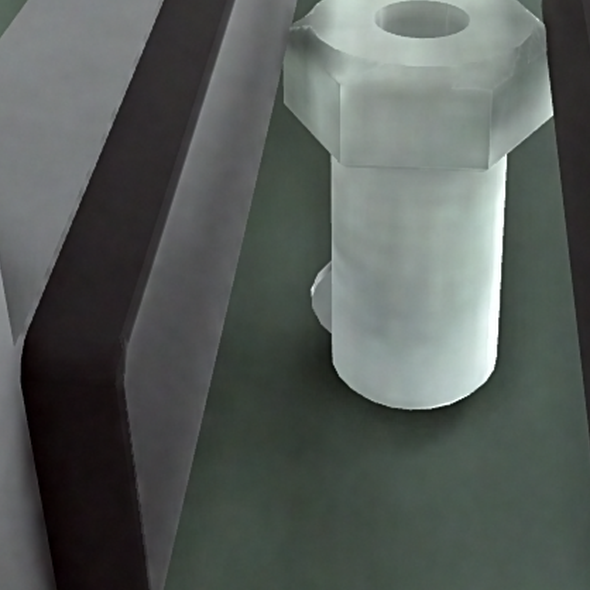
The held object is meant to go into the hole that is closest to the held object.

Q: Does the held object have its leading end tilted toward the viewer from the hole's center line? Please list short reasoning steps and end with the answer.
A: If it were straight, the held object would be seen about 45° from end-on
It's seen about 52° from end-on
Its back end leans 52 - 45 = 7° away from the viewer, so its leading end points toward the viewer
Final answer: yes
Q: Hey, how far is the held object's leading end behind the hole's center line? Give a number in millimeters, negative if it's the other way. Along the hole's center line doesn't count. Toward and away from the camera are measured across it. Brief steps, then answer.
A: Leading end at [414, 360], hole at [389, 298]
Gap along the axis ≈ 2.0 mm
Pushed straight in, it lands at [411, 381]
Its miss has a component of 79.6 px toward the viewer
Scale that way ≈ 10.22 px/mm
Offset = 79.6 / 10.22 = 7.8 mm
Final answer: -7.8
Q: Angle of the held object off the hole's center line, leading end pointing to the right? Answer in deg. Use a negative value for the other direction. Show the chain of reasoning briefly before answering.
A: Leading end at [414, 360]
20 mm back along its center line: [420, 93]
If it were straight, that would be at [447, 117]
The difference has a component of 29.5 px to the left
At about 16.51 px/mm, that's 29.5 / 16.51 = 1.8 mm
Its back end leans asin(1.8 / 20) = 5° that way, so its leading end points to the right
Final answer: 5
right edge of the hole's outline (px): [466, 308]
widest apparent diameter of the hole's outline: 155 px
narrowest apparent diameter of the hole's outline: 108 px
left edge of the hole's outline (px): [311, 289]
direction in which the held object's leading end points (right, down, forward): [-0.03, 0.92, 0.38]
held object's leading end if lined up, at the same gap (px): [391, 278]
